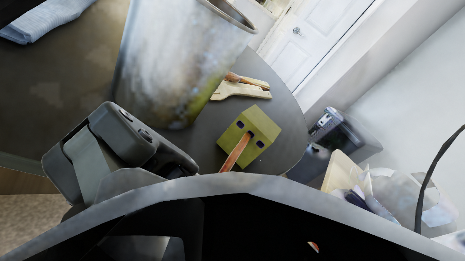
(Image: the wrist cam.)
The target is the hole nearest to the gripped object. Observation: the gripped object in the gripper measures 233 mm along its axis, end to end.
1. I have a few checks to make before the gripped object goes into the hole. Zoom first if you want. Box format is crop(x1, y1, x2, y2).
crop(190, 70, 290, 170)
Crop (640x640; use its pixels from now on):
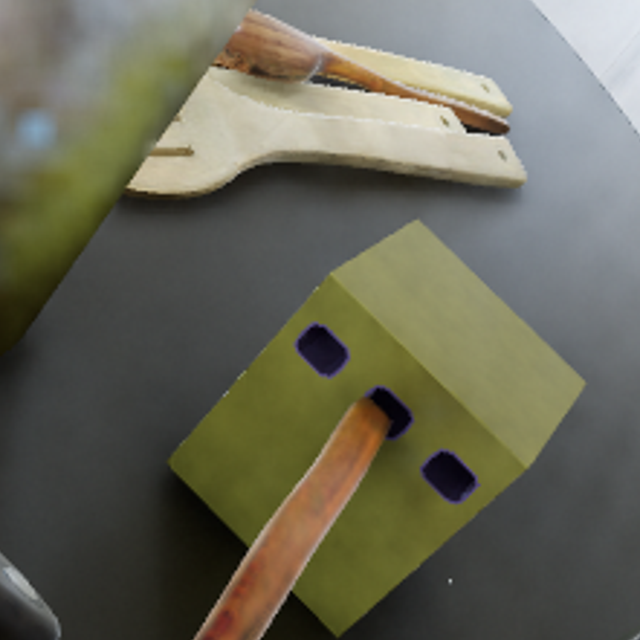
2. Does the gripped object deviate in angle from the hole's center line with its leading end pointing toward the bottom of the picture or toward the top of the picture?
Up
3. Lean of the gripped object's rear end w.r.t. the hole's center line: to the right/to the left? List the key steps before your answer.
Leading end at [370, 415]
50 mm back along its center line: [303, 519]
If it were straight, that would be at [273, 505]
The difference has a component of 29.2 px to the right
At about 5.04 px/mm, that's 29.2 / 5.04 = 5.8 mm
Its rear end leans asin(5.8 / 50) = 7° that way, so its leading end points to the left
=> Right
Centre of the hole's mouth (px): [385, 413]
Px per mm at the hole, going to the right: 4.4
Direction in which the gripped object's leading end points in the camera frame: [0.32, -0.36, 0.88]
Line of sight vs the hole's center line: 29°
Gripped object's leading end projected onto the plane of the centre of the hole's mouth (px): [372, 413]
